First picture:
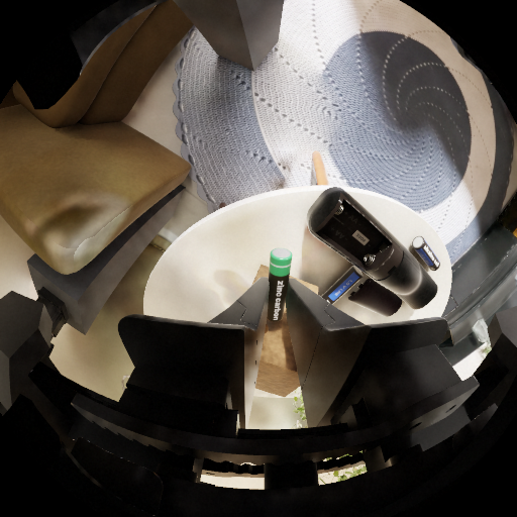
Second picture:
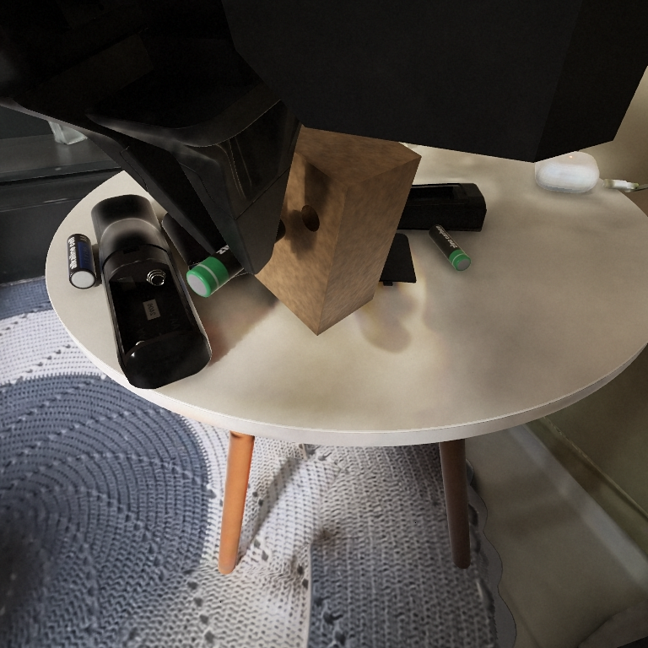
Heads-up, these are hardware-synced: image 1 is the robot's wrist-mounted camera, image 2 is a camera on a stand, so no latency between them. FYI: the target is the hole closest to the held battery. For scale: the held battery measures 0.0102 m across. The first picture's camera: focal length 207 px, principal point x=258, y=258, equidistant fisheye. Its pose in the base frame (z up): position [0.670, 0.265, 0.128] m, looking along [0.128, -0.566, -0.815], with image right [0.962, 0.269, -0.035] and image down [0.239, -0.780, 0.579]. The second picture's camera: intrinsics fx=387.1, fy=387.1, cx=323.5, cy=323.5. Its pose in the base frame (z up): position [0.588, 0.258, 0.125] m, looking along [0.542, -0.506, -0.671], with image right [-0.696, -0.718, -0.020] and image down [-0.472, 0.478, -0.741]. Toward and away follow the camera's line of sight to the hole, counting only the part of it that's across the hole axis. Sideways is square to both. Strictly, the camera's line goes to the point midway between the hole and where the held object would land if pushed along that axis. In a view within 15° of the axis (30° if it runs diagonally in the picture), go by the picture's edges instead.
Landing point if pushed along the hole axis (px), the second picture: x=302, y=213
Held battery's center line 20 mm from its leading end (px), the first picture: x=277, y=292
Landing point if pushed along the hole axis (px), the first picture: x=267, y=328
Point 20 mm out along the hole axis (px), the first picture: x=270, y=307
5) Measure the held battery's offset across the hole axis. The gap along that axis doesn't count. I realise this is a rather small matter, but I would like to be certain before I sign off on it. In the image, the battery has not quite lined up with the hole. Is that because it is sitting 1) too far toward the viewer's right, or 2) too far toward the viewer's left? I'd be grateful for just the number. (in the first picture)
1
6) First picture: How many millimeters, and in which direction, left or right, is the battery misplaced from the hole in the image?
4.6 mm, right
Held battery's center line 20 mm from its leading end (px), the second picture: x=245, y=249
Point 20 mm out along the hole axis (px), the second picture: x=271, y=236
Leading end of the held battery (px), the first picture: x=274, y=316
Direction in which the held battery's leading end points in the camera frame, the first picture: [-0.03, 0.83, 0.55]
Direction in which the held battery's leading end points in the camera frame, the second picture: [0.53, -0.60, 0.60]
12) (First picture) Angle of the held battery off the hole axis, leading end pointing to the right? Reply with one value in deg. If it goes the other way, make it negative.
14
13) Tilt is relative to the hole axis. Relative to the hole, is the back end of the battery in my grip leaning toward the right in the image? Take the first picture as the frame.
No
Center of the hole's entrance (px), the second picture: x=310, y=218
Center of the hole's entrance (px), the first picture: x=259, y=327
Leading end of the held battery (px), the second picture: x=277, y=224
